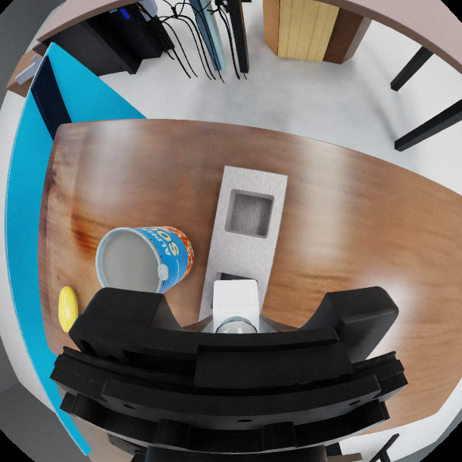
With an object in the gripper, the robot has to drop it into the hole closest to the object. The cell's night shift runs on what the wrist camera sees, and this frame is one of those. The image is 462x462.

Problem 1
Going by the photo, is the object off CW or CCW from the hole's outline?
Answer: It's off 12° CCW.

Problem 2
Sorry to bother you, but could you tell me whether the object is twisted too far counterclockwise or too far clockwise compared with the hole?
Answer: Counterclockwise

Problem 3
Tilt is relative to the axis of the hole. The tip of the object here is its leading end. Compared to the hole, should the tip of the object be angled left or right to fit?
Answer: Right.

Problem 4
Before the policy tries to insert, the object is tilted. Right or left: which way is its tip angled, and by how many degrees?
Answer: Left, 7 degrees

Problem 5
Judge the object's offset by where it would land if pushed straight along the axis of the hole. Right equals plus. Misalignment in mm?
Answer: 2.8 mm
